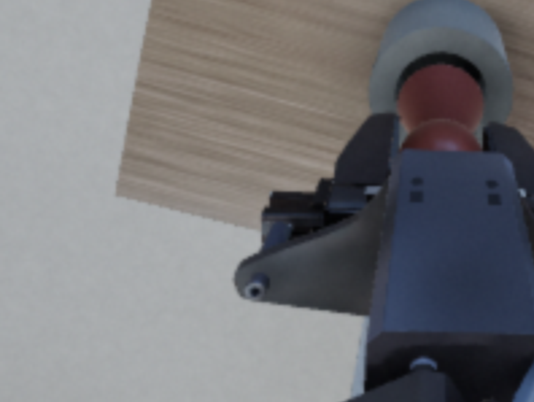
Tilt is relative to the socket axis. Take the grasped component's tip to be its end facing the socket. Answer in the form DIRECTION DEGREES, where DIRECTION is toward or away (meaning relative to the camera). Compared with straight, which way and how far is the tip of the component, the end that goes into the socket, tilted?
away 5
